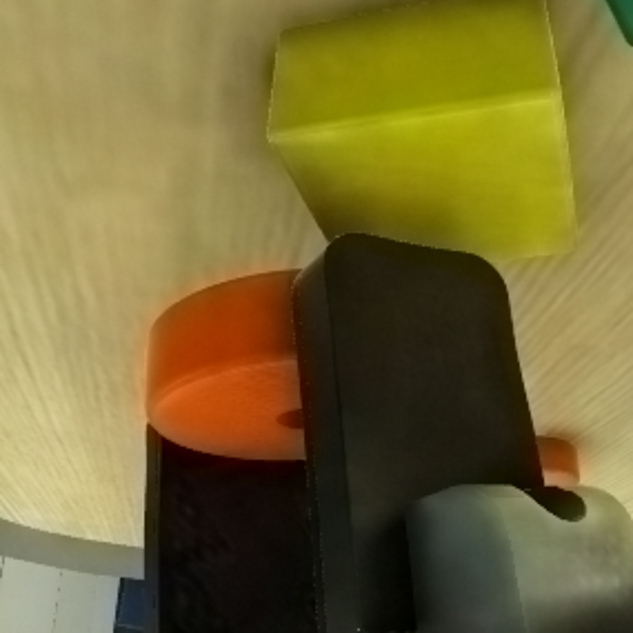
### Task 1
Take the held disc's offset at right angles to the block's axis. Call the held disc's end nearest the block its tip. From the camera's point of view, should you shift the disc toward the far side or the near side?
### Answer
The near side

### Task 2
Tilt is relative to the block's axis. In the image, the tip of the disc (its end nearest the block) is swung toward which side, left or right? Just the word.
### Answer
left

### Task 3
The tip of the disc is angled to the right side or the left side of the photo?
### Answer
It is angled to the left side.

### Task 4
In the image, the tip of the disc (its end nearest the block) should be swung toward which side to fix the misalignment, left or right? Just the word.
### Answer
right

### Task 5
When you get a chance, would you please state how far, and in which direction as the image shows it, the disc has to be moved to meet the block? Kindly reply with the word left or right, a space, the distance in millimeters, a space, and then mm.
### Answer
right 15.3 mm

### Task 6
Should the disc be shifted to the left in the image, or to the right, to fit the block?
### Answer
It should be shifted to the right.

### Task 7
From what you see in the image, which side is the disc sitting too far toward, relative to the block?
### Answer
The left
